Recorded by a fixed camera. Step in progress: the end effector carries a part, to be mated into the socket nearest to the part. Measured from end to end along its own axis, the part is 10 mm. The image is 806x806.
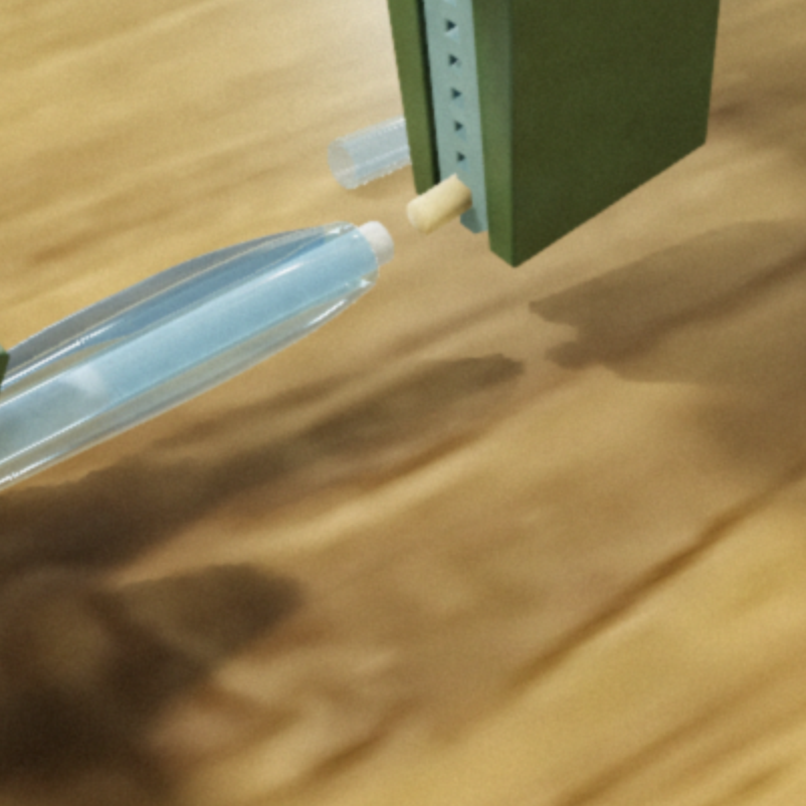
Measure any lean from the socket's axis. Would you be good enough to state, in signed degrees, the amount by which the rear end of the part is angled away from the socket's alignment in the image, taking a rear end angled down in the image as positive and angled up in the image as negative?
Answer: -5°
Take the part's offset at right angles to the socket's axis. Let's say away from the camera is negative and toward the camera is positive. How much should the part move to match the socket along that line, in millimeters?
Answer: -2.7 mm
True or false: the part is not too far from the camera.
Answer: True
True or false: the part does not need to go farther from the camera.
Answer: False
